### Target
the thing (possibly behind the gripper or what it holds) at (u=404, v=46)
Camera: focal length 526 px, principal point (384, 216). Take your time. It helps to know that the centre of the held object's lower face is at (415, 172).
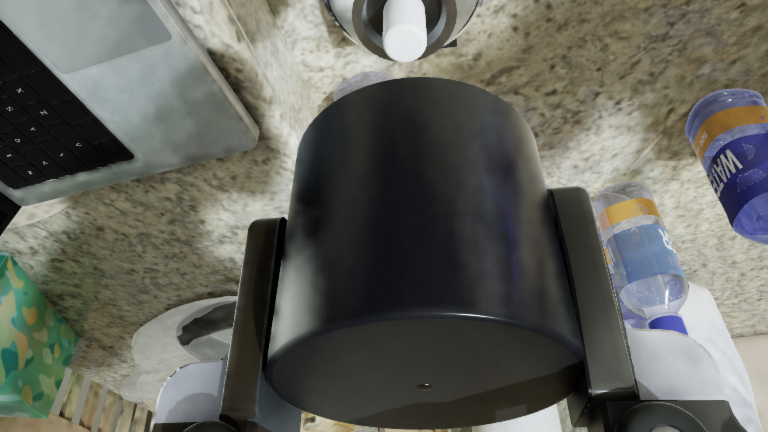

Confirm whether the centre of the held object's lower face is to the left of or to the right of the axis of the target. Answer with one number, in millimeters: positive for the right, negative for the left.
+1.9
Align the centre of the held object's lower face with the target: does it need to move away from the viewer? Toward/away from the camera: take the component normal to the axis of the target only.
No
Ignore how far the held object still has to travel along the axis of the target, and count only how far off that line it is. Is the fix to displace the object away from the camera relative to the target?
No
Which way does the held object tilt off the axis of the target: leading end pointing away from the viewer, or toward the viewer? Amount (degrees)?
Toward, 1.4°
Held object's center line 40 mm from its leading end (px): (422, 347)
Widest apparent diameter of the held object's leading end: 241 px
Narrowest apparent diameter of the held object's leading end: 162 px
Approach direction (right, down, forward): [0.01, -0.78, 0.62]
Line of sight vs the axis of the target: 33.6°
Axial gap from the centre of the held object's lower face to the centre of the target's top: 45.4 mm
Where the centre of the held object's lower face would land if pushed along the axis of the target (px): (411, 49)
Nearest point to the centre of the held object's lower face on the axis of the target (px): (406, 168)
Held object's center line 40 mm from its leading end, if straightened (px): (421, 345)
